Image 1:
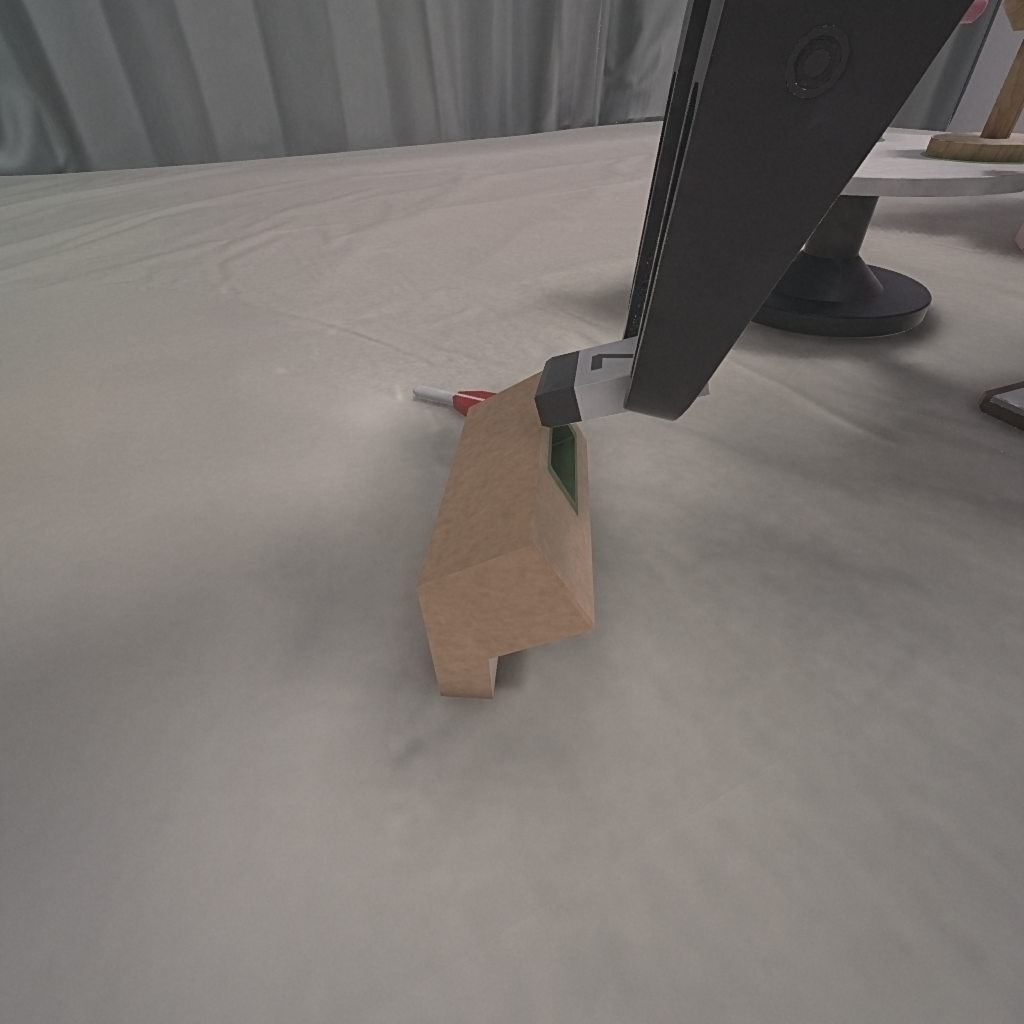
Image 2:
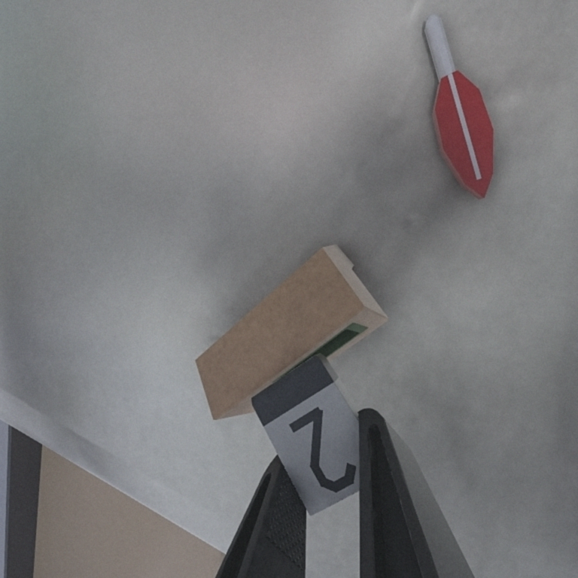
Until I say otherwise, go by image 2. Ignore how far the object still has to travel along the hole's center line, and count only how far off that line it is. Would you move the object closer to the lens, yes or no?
No
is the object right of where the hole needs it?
no
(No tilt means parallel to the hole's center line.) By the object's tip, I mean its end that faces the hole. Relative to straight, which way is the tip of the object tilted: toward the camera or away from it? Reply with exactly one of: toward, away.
toward
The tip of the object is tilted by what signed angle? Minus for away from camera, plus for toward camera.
+13°
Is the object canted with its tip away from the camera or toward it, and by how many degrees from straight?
Tip toward the camera, 13°
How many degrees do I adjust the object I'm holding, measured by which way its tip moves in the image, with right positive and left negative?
4°
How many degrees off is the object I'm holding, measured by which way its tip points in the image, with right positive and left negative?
-4°
